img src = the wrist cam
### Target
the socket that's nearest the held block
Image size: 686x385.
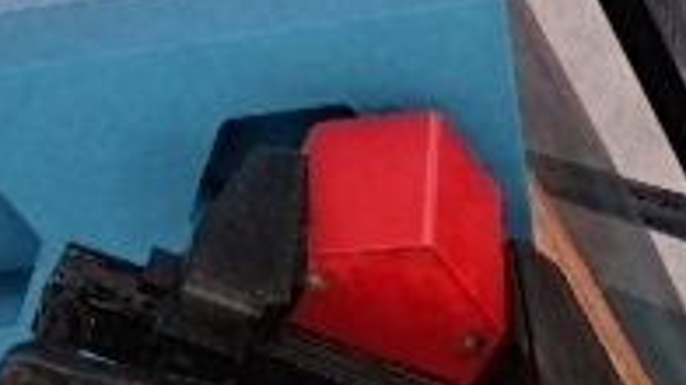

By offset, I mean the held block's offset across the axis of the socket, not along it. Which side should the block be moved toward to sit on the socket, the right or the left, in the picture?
left
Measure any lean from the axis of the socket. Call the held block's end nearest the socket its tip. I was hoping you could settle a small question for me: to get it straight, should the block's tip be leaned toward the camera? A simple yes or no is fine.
No
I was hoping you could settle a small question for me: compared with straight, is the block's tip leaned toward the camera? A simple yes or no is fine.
Yes
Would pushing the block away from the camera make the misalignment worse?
No
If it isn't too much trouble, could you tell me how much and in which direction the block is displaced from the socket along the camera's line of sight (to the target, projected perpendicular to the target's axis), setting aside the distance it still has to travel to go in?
5.6 mm toward the camera
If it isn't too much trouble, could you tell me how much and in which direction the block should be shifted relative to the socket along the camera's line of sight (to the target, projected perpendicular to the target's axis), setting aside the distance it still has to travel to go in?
5.6 mm away from the camera
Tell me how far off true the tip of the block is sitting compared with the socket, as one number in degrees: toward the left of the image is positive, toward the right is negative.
-2°
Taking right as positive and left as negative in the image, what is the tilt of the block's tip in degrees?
2°
